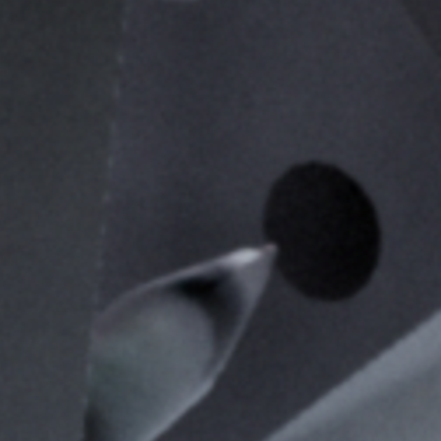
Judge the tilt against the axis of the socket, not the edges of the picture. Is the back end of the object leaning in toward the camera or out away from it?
toward

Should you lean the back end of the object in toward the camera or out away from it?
away

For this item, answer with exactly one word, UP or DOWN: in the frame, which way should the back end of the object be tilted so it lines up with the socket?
UP
